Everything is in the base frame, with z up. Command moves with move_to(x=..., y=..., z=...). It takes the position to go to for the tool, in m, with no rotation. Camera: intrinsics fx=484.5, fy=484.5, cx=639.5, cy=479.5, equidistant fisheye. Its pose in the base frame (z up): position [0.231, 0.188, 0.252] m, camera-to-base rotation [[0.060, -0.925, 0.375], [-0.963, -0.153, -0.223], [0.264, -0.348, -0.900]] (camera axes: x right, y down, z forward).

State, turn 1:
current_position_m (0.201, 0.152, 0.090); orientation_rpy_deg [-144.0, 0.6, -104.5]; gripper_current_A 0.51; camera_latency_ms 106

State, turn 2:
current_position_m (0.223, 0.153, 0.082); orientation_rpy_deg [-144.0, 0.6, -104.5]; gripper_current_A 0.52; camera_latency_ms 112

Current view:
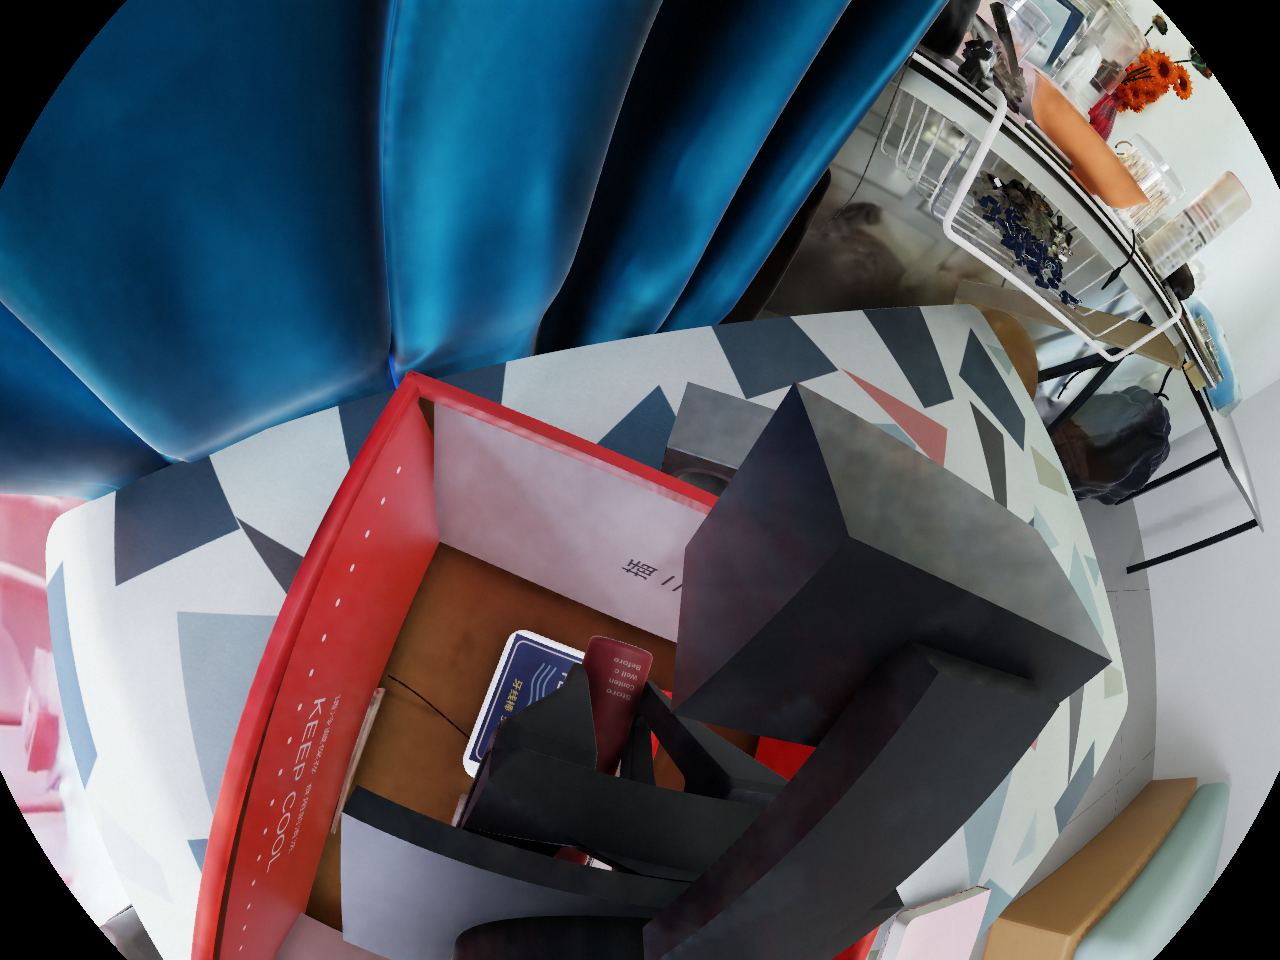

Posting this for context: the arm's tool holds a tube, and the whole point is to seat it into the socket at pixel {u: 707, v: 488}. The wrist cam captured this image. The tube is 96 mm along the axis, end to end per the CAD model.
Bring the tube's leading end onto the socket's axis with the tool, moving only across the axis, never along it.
move_to(x=0.218, y=0.135, z=0.066)
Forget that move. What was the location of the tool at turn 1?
(0.201, 0.152, 0.090)
